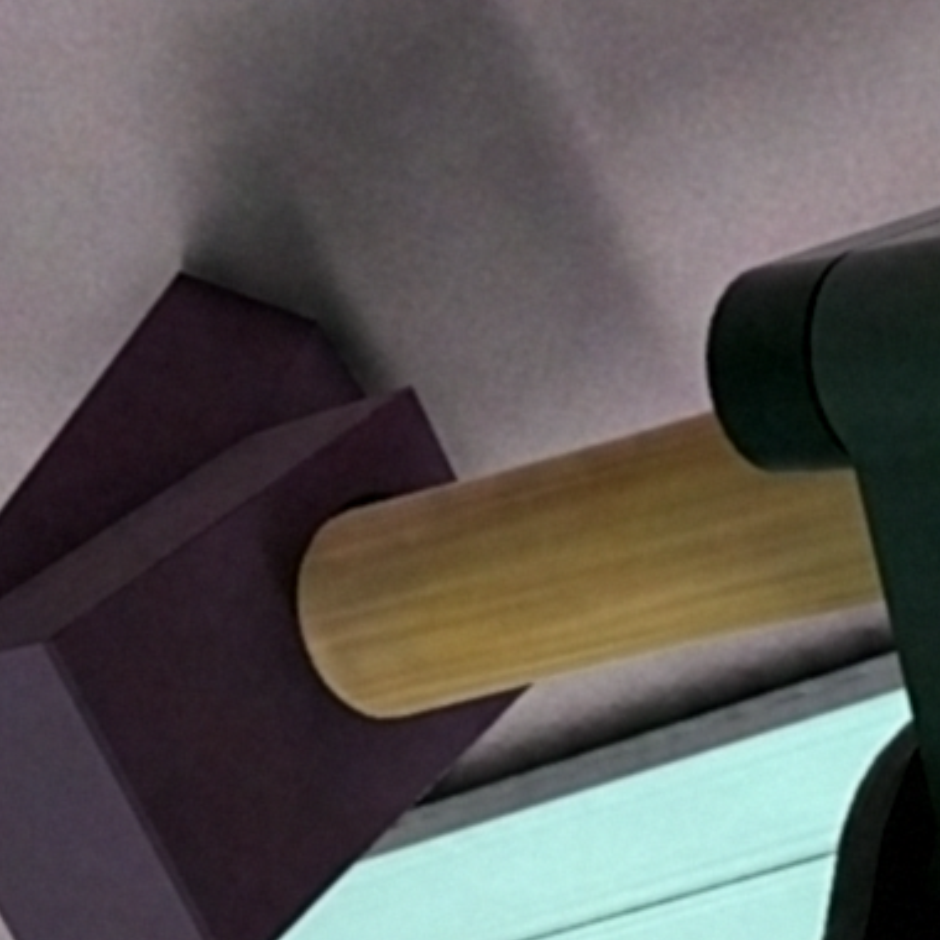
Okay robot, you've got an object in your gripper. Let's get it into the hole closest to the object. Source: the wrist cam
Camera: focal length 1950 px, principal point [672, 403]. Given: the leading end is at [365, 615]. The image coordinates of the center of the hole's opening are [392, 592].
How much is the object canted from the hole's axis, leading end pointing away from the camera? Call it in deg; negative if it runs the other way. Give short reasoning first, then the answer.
If it were straight, the object would be seen about 46° from end-on
It's seen about 49° from end-on
Its tail end leans 49 - 46 = 3° farther from the camera, so its leading end points closer to the camera
Answer: -3

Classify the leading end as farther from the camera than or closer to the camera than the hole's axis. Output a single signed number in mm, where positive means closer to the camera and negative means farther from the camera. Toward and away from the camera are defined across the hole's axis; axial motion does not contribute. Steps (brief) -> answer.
Leading end at [365, 615], hole at [392, 592]
Gap along the axis ≈ 7.3 mm
Pushed straight in, it lands at [325, 624]
Its miss has a component of 72.4 px closer to the camera
Scale that way ≈ 5.27 px/mm
Offset = 72.4 / 5.27 = 13.7 mm
Answer: 13.7

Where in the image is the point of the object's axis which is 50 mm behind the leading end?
[685, 532]

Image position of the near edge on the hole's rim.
[319, 609]

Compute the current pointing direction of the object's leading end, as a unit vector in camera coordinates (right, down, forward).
[-0.83, 0.25, 0.50]

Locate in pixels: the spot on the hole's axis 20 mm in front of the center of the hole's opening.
[501, 567]

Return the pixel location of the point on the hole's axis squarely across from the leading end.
[431, 583]
